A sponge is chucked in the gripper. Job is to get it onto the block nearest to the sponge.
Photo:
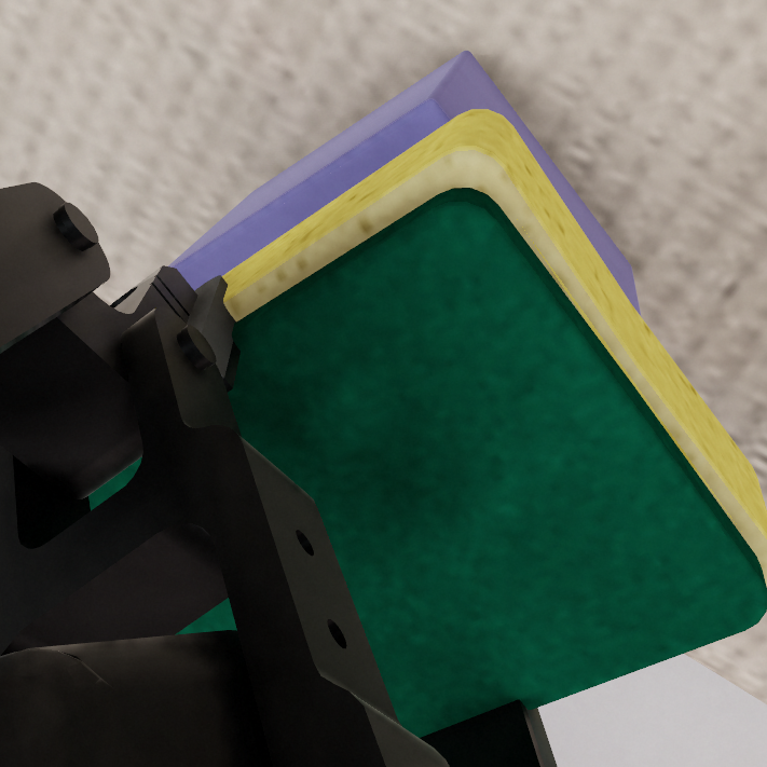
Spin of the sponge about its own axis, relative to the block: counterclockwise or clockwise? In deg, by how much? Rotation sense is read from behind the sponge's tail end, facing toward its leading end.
1 degree counterclockwise
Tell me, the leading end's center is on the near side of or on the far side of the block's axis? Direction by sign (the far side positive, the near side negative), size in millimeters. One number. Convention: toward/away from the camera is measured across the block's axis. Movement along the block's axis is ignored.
4.4
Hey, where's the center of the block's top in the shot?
(391, 338)
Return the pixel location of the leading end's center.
(354, 448)
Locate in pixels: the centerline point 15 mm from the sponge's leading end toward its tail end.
(335, 502)
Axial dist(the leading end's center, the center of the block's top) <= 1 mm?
no
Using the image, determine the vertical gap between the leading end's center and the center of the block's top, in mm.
36.9
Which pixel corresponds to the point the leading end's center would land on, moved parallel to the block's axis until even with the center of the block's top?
(389, 359)
